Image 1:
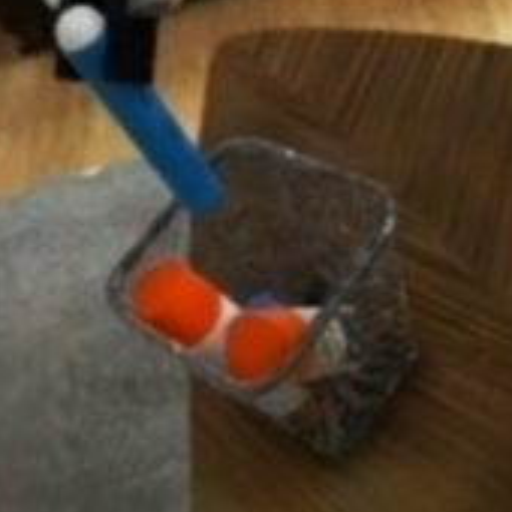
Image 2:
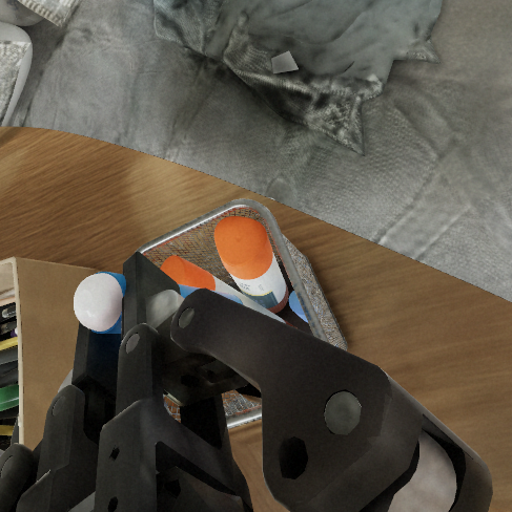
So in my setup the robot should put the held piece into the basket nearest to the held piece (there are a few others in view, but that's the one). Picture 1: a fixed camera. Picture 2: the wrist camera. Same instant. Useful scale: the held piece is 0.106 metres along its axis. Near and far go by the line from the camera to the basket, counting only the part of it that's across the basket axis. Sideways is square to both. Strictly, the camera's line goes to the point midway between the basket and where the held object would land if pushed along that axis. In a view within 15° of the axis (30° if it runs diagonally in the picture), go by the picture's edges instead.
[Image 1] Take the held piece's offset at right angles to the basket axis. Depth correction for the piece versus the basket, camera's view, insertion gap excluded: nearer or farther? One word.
nearer
